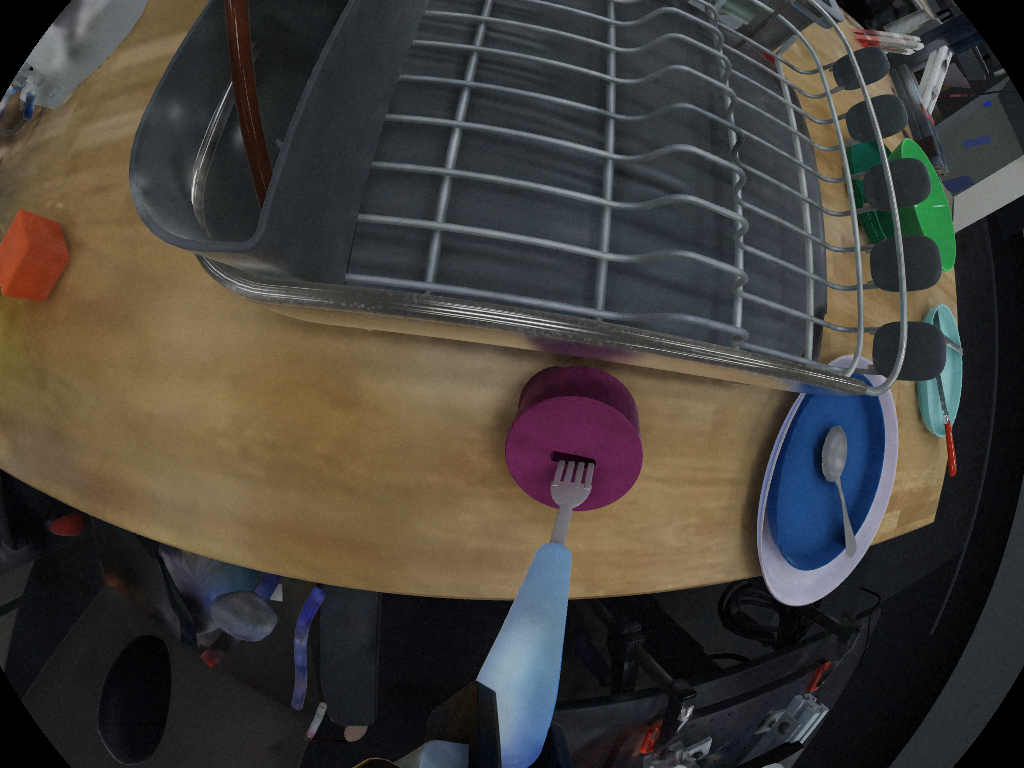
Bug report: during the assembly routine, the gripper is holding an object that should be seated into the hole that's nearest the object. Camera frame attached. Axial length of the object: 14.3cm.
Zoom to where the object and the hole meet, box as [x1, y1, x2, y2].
[520, 400, 670, 550]
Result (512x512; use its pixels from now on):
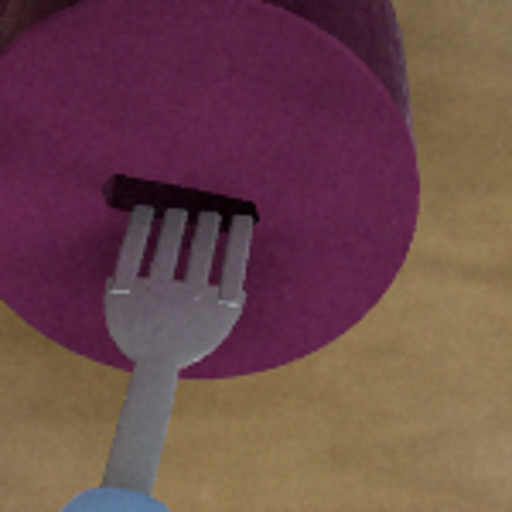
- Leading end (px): (193, 212)
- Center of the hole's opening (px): (180, 204)
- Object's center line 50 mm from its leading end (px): (134, 470)
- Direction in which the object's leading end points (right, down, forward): [0.26, -0.44, 0.86]
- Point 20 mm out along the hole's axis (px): (166, 289)

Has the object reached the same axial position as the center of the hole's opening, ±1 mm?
Yes
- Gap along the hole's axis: 0.8 mm
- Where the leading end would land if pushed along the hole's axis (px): (193, 209)
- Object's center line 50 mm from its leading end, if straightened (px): (154, 458)

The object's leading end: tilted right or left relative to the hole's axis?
Right

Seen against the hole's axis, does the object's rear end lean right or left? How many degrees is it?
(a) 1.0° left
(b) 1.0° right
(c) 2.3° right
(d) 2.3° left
d

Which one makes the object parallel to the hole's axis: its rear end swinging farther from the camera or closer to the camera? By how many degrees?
Closer, 3.0°

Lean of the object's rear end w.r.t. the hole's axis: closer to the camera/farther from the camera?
Farther
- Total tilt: 3.8°
